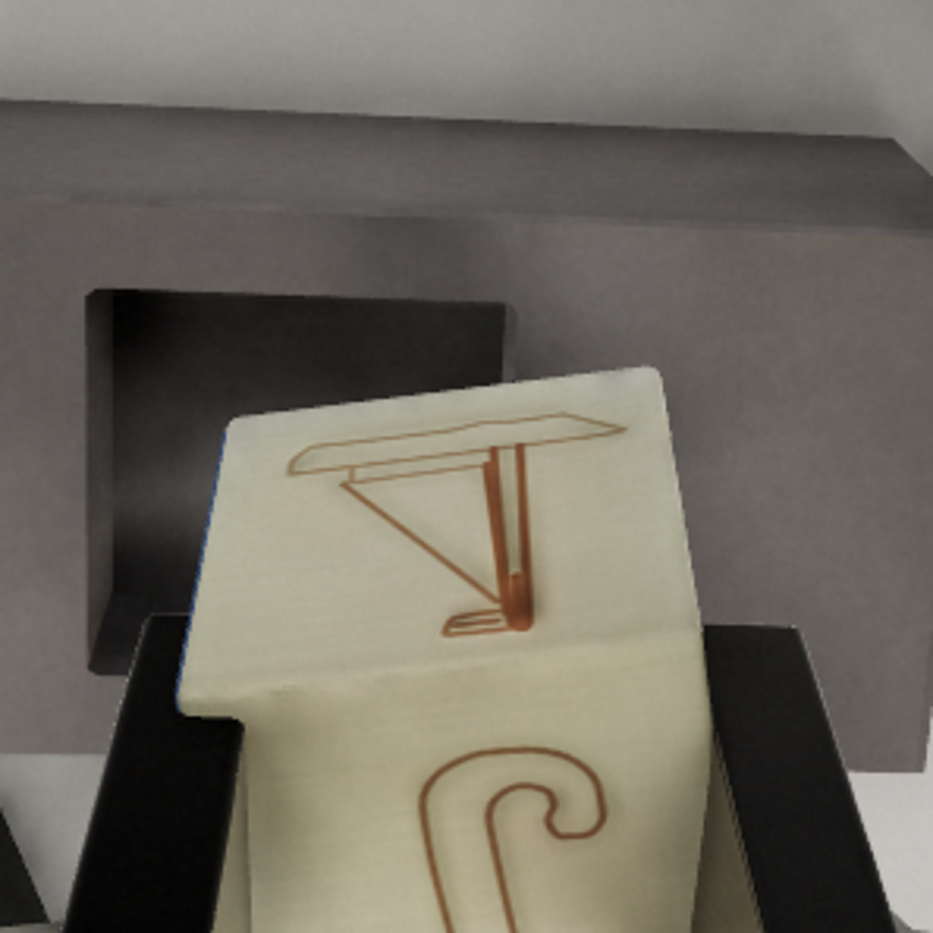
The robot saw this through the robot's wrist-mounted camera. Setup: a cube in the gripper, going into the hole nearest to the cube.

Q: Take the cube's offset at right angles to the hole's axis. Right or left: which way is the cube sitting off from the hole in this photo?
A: right
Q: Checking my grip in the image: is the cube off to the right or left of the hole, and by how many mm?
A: Right, 12.9 mm
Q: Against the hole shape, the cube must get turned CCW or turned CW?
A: CW
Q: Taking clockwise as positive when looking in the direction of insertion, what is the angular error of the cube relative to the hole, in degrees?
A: -11°
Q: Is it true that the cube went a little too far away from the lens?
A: No
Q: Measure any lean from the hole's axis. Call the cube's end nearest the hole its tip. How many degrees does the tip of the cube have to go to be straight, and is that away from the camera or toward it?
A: 12°, away from the camera
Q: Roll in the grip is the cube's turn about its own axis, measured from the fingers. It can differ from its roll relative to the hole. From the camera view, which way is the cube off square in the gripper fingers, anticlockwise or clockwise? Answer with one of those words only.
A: anticlockwise
